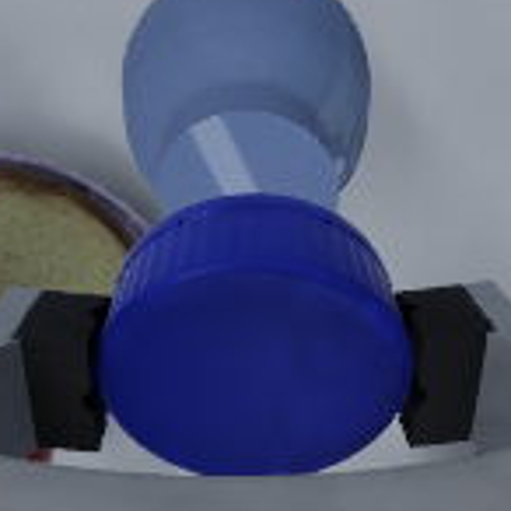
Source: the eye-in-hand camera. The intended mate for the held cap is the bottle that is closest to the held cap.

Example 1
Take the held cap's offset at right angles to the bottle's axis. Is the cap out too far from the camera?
Yes
